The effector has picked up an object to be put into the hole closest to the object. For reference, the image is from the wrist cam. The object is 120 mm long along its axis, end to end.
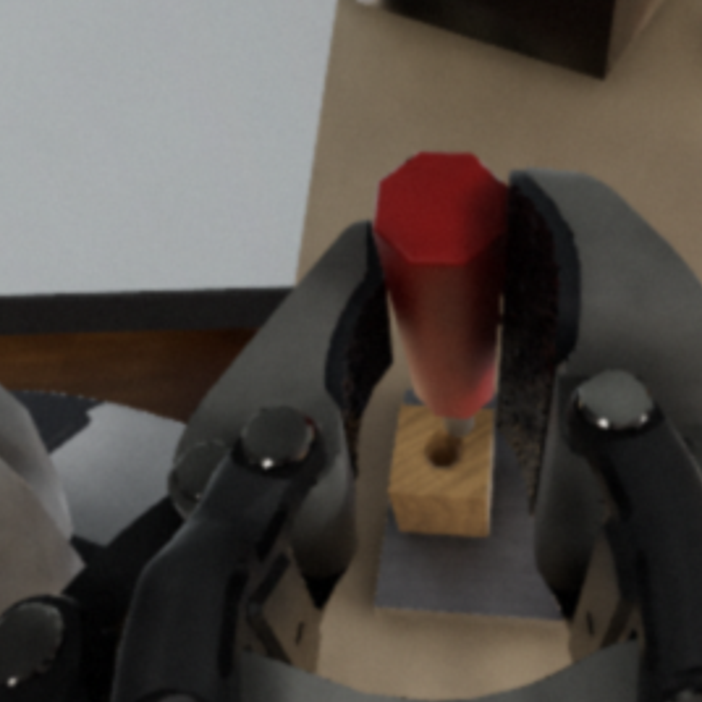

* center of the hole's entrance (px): (442, 449)
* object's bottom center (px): (458, 423)
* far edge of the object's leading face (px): (456, 408)
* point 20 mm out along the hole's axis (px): (438, 419)
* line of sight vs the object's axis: 14°
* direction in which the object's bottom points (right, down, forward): [0.01, 0.37, 0.93]
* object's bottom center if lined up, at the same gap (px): (437, 415)
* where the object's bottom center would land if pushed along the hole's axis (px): (461, 456)

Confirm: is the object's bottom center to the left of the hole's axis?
no

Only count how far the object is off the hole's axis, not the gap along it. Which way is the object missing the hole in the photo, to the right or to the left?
It's missing it to the right.

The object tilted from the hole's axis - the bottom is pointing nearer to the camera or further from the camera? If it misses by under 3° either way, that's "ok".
further

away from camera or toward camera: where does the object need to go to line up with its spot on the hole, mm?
away from camera, 3.2 mm

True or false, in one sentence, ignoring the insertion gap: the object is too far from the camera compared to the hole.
False, it is not too far from the camera.
